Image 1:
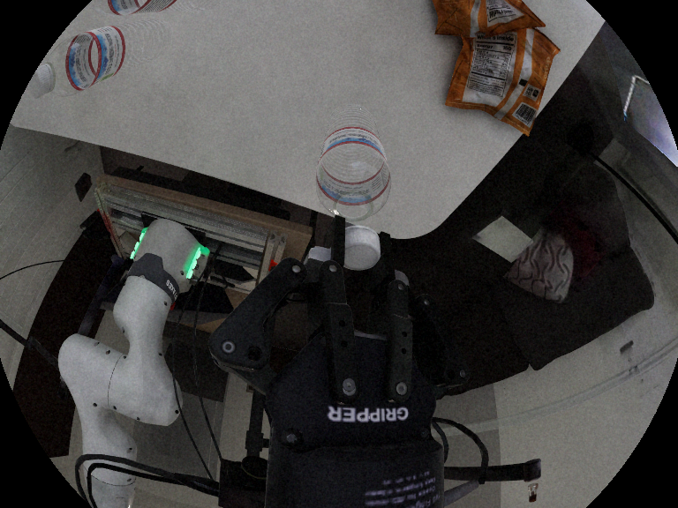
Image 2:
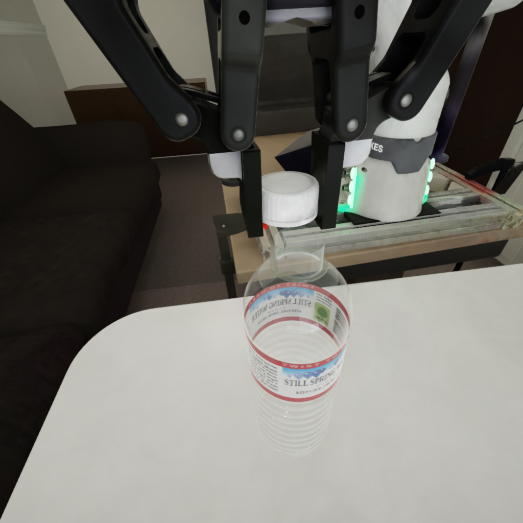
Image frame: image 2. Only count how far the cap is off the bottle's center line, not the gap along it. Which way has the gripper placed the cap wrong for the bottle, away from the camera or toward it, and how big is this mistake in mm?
Away from the camera, 3.7 mm.
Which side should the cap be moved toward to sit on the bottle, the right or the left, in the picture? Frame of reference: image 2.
right
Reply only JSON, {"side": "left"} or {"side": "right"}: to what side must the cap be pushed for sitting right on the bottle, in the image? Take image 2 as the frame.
{"side": "right"}
